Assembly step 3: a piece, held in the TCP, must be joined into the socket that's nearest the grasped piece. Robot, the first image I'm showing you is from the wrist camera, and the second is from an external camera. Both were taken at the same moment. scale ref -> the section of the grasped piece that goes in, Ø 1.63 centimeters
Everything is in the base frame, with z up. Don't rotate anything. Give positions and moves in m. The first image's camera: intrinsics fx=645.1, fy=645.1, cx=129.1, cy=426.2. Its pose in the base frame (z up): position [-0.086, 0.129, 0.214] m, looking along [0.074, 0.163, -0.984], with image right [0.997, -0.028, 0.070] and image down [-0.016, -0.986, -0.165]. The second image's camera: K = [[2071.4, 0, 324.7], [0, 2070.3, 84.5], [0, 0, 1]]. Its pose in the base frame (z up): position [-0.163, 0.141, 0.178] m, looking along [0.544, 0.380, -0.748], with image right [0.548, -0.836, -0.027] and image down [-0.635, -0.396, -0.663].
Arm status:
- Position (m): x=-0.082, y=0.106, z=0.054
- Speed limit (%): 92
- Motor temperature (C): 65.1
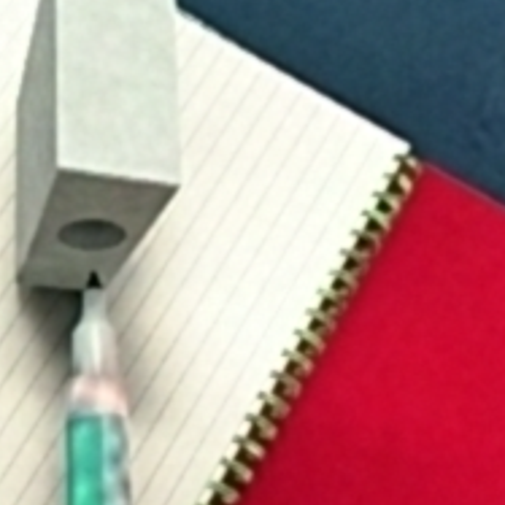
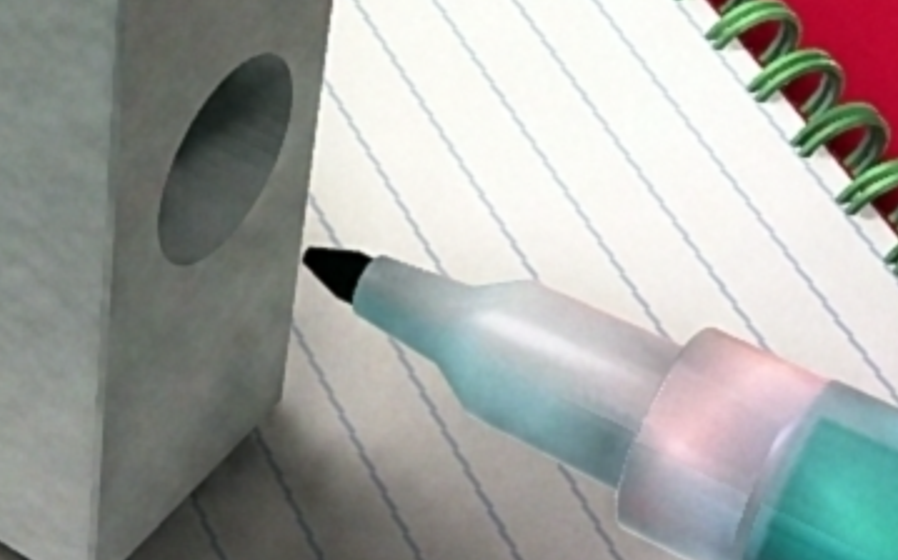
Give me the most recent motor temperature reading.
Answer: 65.1 C
